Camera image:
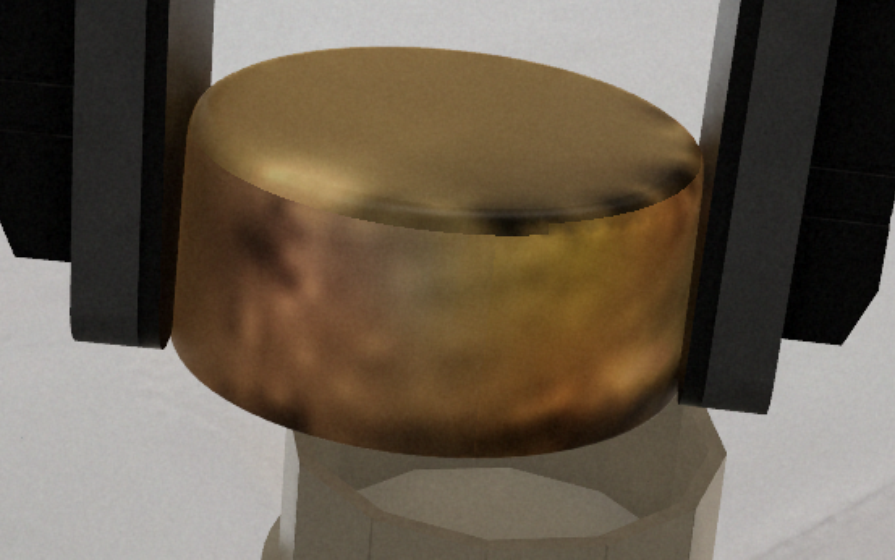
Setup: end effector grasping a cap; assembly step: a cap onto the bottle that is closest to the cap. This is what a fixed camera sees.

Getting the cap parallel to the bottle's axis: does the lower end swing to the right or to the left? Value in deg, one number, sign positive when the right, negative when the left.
+1

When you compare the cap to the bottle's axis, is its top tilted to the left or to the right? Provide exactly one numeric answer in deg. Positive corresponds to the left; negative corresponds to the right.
-1

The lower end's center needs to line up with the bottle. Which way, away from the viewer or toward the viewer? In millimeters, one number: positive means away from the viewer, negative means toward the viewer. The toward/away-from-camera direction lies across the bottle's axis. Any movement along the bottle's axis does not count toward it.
-2

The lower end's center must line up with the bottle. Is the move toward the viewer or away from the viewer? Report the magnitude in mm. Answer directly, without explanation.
Toward, 2 mm

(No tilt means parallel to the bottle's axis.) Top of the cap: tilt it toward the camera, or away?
Toward

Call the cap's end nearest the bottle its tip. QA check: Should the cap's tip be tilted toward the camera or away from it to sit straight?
The tip should be tilted 5° away from the camera.
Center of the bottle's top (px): (507, 428)
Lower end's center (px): (428, 344)
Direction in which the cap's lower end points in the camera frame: [-0.11, 0.95, 0.30]
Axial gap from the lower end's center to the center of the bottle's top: 6 mm
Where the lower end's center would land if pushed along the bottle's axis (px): (423, 407)
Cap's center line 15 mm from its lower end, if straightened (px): (441, 172)
